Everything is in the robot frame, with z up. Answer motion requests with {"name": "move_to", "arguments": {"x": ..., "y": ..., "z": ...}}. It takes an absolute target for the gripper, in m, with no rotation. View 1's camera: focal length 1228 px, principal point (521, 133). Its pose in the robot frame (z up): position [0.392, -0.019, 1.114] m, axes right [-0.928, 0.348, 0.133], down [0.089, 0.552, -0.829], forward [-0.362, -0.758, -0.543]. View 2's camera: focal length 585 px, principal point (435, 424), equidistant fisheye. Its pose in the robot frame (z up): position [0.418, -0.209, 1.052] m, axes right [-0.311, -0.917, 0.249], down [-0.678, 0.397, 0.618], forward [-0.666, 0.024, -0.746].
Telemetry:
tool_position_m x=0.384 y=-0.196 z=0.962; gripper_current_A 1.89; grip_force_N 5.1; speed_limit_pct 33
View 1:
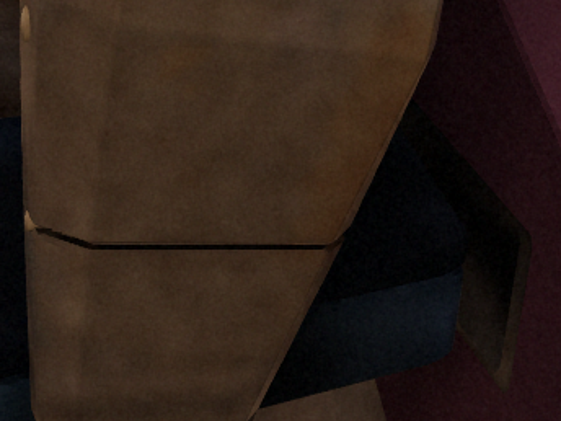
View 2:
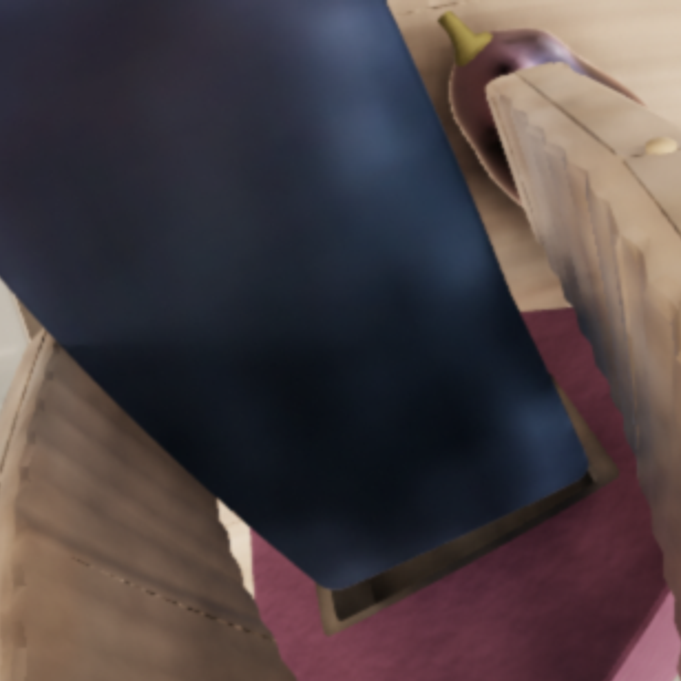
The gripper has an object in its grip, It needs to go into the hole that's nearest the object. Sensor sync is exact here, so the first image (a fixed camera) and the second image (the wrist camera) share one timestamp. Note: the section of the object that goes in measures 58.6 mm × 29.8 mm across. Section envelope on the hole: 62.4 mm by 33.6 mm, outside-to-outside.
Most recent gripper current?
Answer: 1.89 A
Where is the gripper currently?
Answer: x=0.384 y=-0.196 z=0.962
